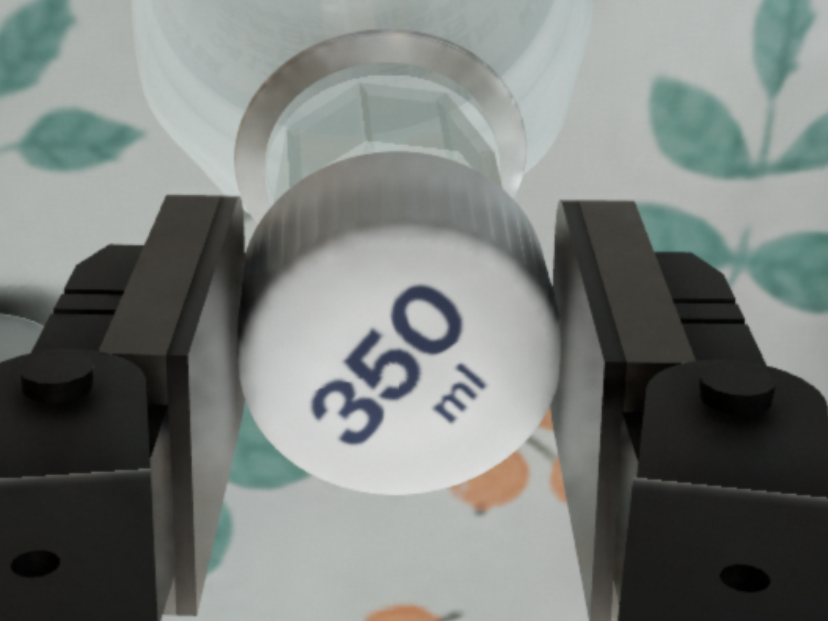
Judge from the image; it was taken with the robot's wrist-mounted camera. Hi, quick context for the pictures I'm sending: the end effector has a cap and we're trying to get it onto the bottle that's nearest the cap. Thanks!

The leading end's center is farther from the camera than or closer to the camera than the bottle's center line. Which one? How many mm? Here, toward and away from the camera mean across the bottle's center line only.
closer, 2.6 mm
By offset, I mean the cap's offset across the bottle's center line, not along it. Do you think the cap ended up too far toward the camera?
Yes
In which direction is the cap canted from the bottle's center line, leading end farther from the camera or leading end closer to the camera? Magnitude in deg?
farther, 7 deg
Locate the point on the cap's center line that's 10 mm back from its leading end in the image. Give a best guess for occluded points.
(398, 342)
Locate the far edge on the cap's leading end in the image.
(408, 410)
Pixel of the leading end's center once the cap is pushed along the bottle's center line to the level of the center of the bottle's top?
(384, 217)
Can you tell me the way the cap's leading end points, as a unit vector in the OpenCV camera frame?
[-0.03, -0.46, 0.89]
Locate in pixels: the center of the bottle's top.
(390, 237)
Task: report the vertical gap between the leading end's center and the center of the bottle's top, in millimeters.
11.5 mm
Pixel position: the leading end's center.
(393, 286)
